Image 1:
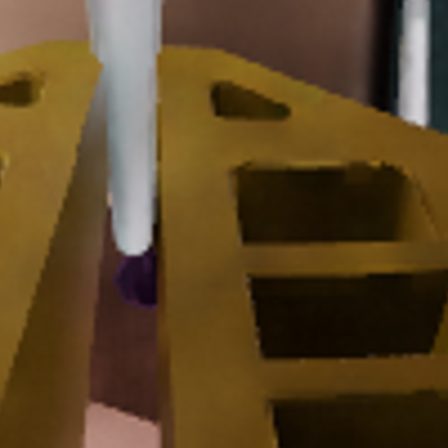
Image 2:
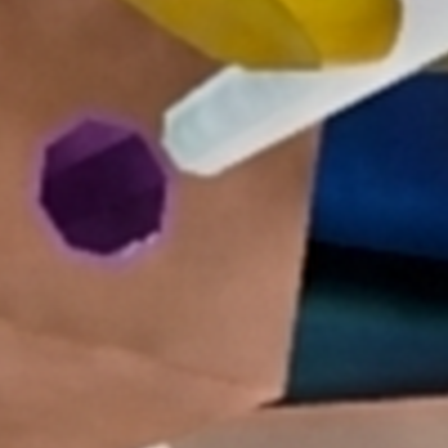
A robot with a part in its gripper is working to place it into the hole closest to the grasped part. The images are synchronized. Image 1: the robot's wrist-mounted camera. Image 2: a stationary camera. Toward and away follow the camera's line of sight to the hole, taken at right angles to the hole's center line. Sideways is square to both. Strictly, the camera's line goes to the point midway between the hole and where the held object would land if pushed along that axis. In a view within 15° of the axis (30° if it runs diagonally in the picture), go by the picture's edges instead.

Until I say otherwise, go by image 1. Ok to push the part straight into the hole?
No. Tilt the part's rear end 5.3° to the left, pivoting on its leading end. Then guide it straight in.
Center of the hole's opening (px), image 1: (148, 278)
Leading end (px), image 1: (133, 242)
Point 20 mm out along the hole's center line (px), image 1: (124, 188)
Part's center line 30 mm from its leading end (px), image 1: (127, 75)
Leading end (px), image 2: (194, 139)
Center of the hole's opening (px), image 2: (103, 189)
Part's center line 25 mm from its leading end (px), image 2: (385, 20)
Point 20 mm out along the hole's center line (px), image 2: (288, 98)
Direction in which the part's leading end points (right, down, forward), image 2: [-0.30, 0.15, 0.94]
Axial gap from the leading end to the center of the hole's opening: 9.3 mm
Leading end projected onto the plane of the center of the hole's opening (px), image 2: (110, 181)
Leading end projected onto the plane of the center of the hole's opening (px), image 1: (144, 281)
